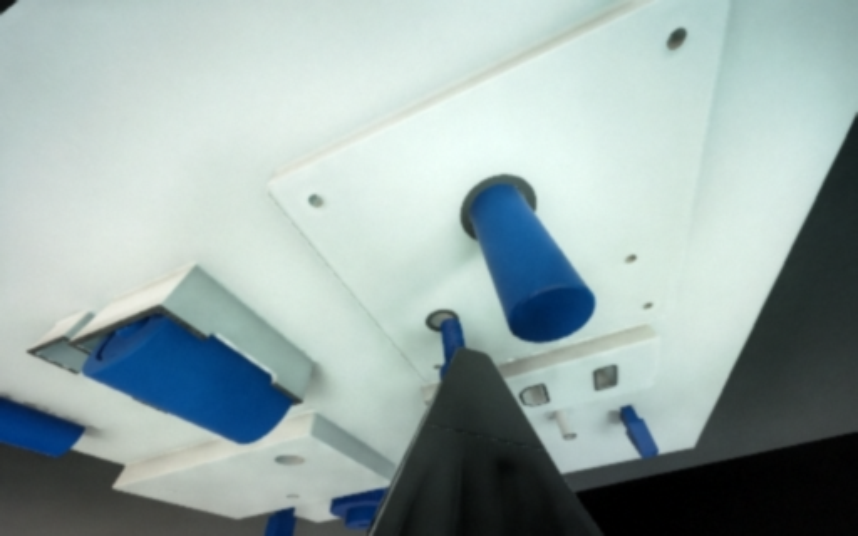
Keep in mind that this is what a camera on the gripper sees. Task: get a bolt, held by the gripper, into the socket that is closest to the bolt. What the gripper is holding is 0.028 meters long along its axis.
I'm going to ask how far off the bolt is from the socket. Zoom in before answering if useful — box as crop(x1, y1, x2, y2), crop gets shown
crop(350, 240, 520, 410)
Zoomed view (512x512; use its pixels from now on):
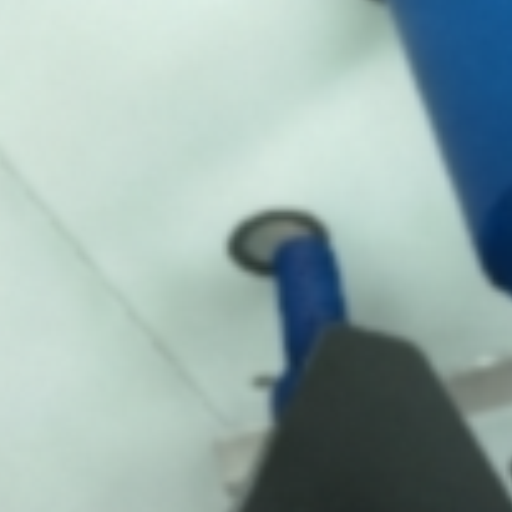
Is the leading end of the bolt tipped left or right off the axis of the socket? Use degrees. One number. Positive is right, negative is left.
0
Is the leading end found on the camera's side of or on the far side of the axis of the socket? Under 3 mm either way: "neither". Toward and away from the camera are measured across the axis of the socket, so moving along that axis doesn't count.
neither
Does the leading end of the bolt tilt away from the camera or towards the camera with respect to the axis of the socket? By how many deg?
Away, 3°
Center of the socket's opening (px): (278, 244)
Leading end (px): (304, 256)
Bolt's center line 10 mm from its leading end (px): (314, 317)
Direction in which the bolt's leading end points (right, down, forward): [-0.06, -0.58, 0.81]
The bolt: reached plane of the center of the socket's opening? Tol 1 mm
Yes
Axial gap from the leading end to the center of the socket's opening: 0.7 mm
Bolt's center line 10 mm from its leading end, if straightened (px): (314, 320)
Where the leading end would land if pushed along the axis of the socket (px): (303, 252)
